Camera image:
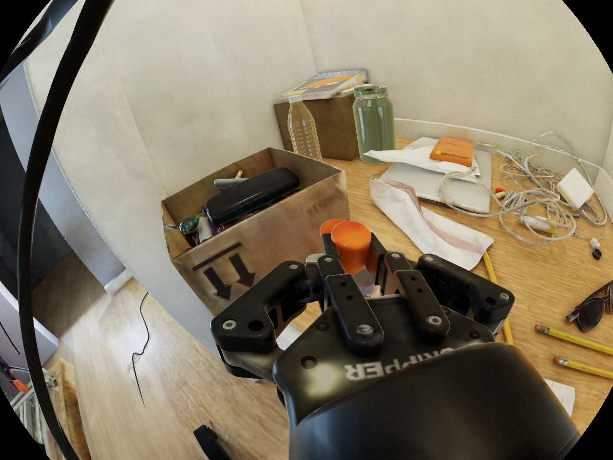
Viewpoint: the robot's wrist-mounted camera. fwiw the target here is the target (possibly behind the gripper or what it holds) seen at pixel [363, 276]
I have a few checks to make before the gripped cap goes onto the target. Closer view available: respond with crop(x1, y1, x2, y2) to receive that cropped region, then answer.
crop(310, 220, 410, 320)
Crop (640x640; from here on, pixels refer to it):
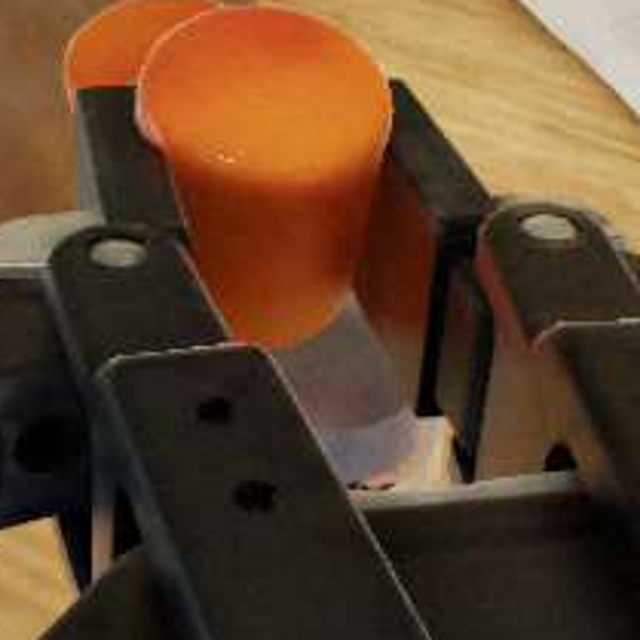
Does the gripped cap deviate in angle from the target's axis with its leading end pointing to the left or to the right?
left
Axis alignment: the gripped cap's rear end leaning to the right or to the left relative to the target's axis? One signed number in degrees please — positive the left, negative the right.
-11.2
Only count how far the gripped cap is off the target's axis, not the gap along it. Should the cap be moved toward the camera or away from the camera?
toward the camera
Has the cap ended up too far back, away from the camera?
Yes
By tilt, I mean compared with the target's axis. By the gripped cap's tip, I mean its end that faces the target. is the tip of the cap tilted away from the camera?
yes
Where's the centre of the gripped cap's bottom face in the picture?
(240, 259)
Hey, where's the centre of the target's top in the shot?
(342, 359)
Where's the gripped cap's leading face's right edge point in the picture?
(354, 261)
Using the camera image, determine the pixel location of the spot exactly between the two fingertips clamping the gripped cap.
(238, 161)
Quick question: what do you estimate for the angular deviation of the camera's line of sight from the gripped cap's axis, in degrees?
39.9
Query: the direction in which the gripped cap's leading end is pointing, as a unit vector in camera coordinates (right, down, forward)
[0.02, 0.73, 0.69]
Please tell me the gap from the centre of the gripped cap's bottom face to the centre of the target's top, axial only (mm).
17.2
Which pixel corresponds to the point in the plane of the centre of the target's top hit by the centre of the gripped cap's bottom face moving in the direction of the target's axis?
(252, 354)
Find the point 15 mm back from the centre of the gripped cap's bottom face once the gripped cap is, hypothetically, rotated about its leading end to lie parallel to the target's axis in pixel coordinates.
(227, 163)
